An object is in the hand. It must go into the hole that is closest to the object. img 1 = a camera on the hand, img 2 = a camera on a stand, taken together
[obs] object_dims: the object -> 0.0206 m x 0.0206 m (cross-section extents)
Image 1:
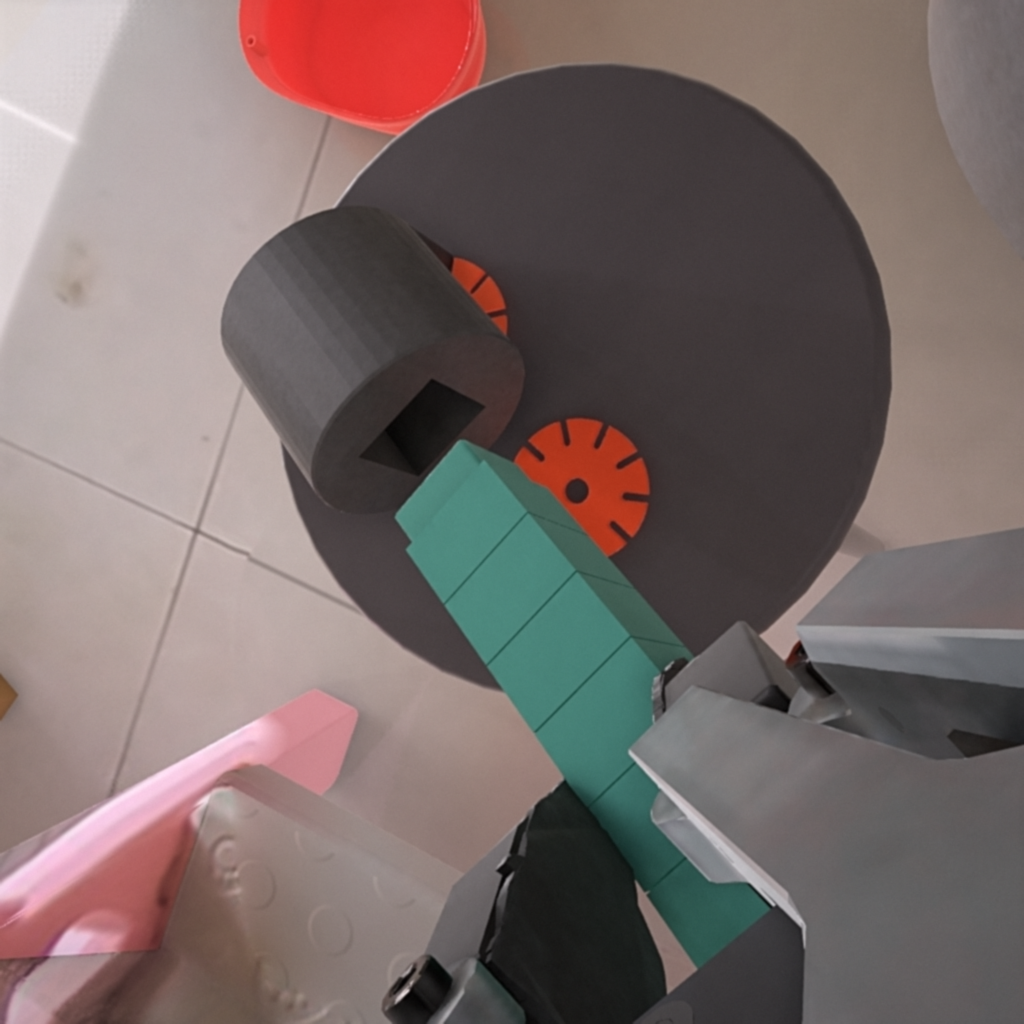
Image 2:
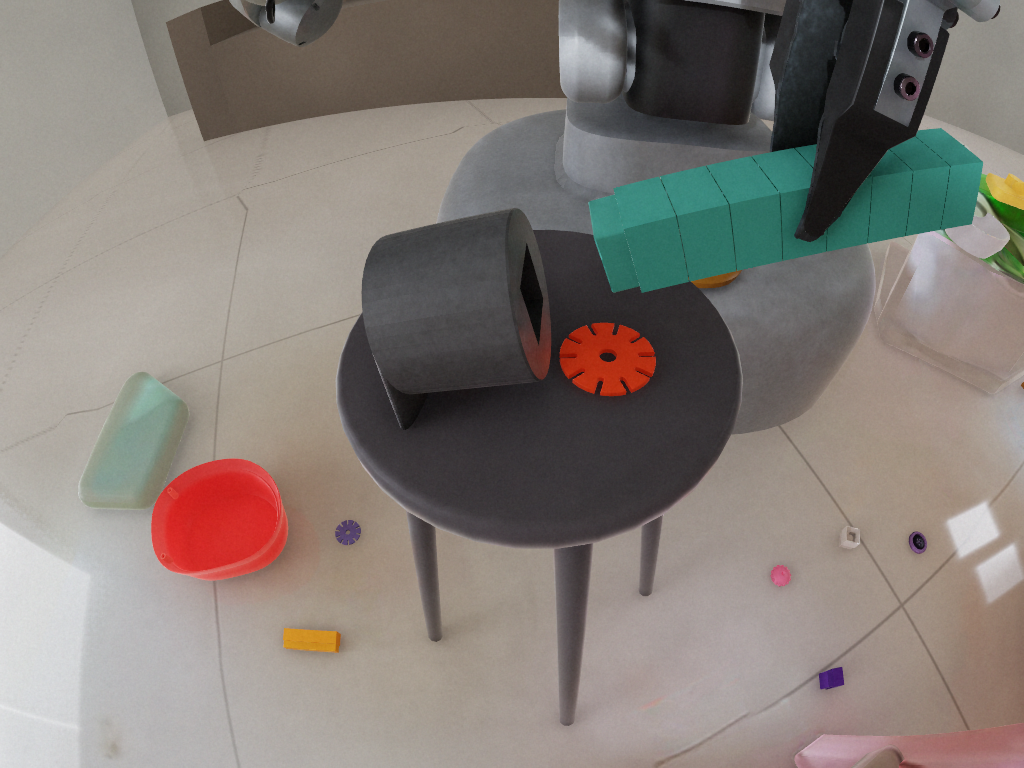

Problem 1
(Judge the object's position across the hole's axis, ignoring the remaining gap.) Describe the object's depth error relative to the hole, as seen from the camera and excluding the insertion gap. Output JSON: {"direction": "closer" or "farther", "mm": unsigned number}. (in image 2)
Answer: {"direction": "closer", "mm": 5.3}
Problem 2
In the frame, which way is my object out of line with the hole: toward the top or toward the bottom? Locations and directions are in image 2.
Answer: top
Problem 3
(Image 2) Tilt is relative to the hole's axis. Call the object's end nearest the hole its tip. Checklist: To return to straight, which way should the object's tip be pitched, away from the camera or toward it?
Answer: The tip should be pitched 2° toward the camera.
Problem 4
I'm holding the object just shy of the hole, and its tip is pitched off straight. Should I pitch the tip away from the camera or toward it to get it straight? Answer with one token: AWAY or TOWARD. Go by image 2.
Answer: TOWARD
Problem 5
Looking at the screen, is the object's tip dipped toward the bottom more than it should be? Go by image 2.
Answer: Yes
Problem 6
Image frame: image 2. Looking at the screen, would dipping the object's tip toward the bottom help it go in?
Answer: No
